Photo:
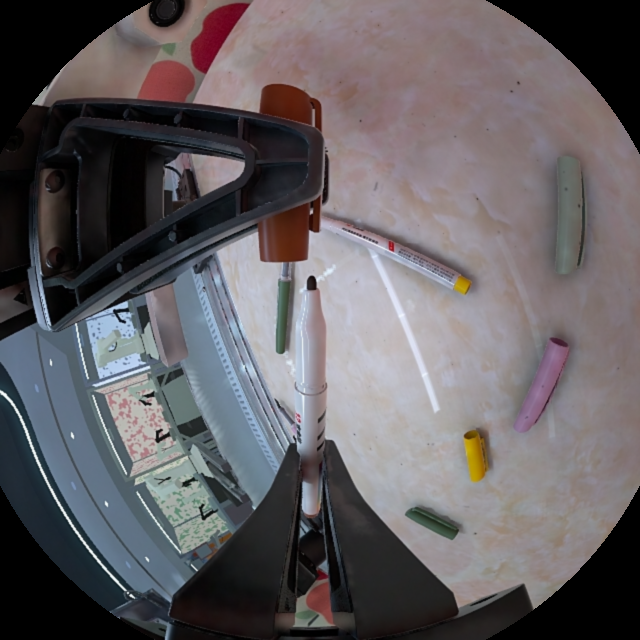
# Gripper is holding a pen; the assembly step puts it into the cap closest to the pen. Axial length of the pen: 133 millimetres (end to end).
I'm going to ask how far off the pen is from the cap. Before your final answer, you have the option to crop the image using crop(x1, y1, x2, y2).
crop(240, 180, 410, 350)
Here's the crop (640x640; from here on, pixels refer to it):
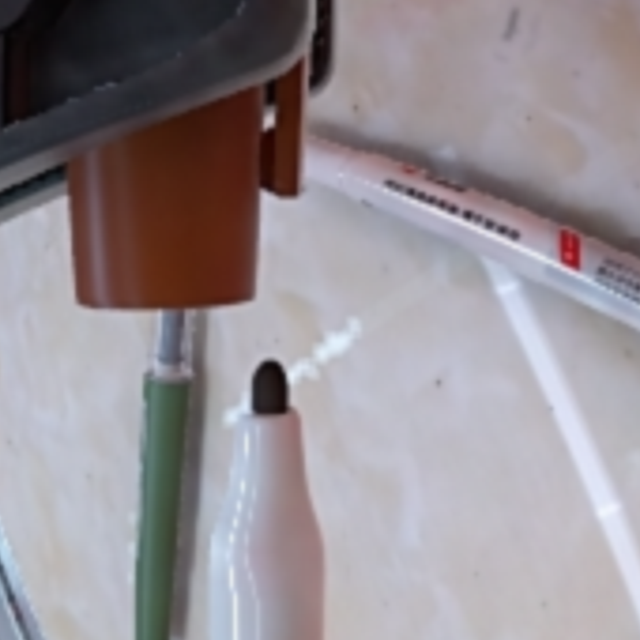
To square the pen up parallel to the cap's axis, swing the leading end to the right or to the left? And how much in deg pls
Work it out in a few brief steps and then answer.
Leading end at (270, 359)
10 mm back along its center line: (268, 504)
If it were straight, that would be at (270, 508)
The difference has a component of 1.2 px to the left
At about 14.96 px/mm, that's 1.2 / 14.96 = 0.1 mm
Its back end leans asin(0.1 / 10) = 1° that way, so its leading end points to the right
So: Left, 1 degree
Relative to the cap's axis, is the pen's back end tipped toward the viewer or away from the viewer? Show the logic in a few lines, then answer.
Leading end at (270, 359)
10 mm back along its center line: (268, 504)
If it were straight, that would be at (270, 508)
The difference has a component of 3.8 px away from the viewer
At about 4.8 px/mm, that's 3.8 / 4.8 = 0.8 mm
Its back end leans asin(0.8 / 10) = 5° that way, so its leading end points toward the viewer
So: Away
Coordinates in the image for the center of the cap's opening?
(166, 300)
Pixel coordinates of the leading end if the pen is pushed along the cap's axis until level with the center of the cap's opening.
(270, 294)
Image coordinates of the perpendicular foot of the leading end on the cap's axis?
(167, 369)
